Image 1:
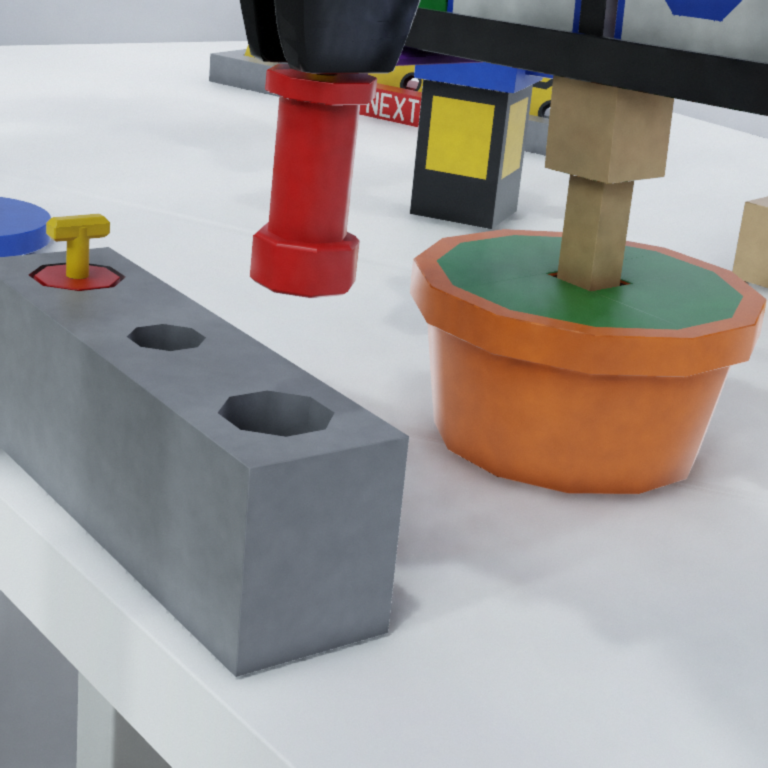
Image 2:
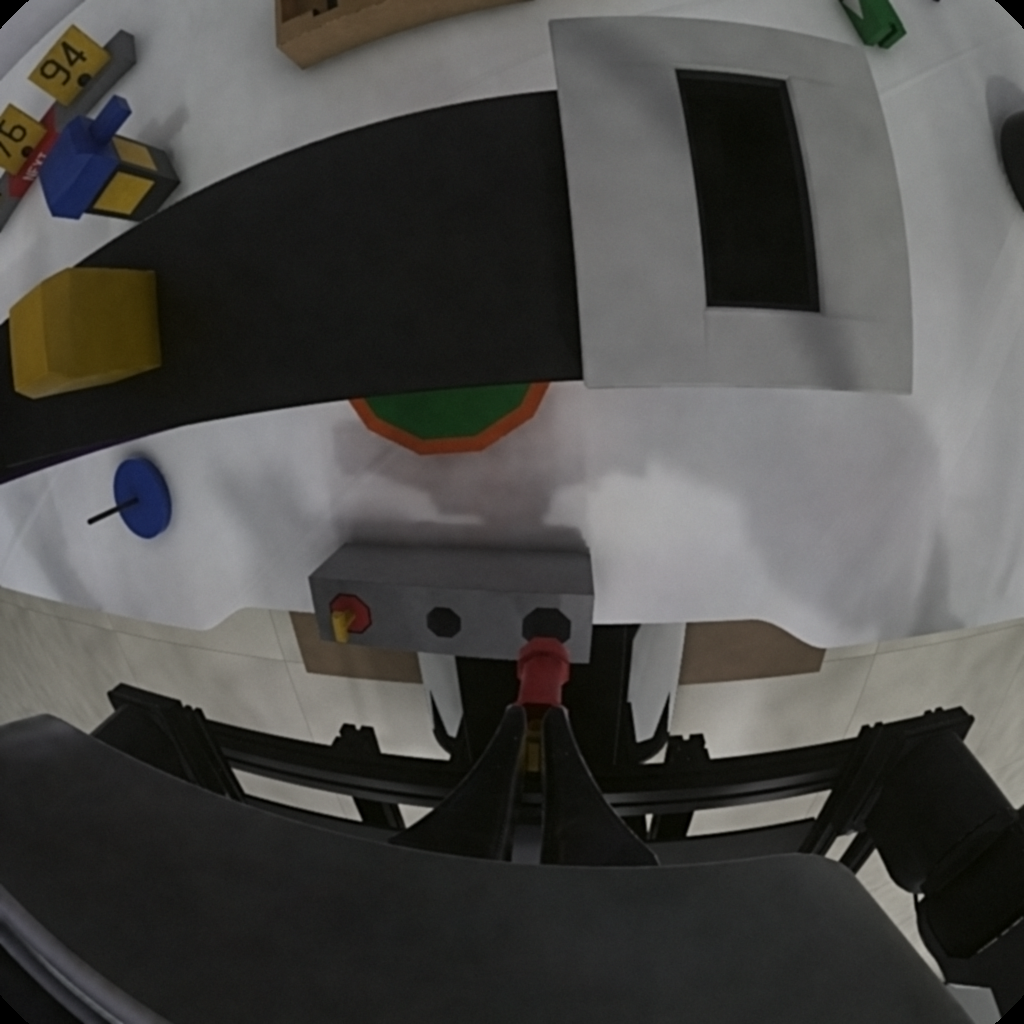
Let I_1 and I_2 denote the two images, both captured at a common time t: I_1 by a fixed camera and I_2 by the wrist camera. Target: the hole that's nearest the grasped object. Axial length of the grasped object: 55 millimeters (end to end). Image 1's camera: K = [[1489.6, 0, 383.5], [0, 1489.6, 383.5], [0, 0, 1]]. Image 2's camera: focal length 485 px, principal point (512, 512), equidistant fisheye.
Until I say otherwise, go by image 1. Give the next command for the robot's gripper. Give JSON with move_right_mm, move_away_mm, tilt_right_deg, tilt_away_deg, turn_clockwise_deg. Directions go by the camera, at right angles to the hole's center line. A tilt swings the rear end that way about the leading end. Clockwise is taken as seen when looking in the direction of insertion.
{"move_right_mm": -3.2, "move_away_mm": -1.6, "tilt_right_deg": -1, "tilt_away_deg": -1, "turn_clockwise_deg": 0}
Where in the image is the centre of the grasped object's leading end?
(302, 283)
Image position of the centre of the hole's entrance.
(276, 412)
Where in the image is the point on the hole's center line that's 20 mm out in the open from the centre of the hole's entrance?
(283, 316)
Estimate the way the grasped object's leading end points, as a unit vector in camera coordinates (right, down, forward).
[-0.11, 0.93, 0.34]
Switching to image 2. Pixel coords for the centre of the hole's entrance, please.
(546, 628)
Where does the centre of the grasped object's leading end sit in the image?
(544, 657)
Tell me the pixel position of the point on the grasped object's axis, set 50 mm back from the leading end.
(534, 746)
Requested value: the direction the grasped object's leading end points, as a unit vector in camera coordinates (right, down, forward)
[0.12, -0.29, 0.95]
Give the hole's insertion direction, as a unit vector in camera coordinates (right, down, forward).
[0.11, -0.32, 0.94]
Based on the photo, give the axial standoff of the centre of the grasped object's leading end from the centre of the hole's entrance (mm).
26.3 mm
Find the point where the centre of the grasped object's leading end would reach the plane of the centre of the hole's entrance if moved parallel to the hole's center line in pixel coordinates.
(547, 622)
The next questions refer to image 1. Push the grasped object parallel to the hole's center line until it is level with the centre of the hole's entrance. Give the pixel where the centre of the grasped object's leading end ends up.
(292, 410)
